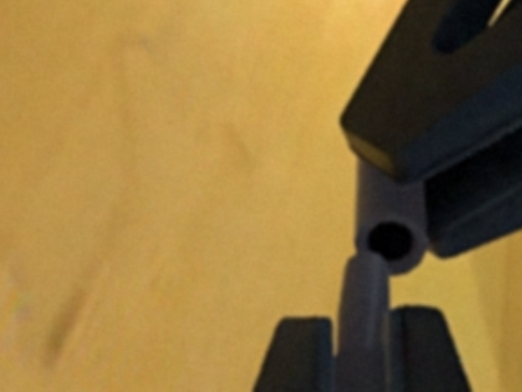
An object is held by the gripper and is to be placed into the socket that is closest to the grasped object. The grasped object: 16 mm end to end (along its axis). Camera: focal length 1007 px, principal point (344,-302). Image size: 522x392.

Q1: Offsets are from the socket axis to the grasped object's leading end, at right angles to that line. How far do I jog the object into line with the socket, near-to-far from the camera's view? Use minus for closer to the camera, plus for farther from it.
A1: +8.9 mm

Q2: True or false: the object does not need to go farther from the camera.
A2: False

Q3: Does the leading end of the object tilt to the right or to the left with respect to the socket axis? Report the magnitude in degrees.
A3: right, 1 degree
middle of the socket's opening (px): (390,245)
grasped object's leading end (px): (366,271)
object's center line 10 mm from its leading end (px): (361,354)
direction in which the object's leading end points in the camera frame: [0.06, -0.20, 0.98]
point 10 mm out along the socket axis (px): (390,313)
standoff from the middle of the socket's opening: 14.5 mm
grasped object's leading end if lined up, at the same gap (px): (389,348)
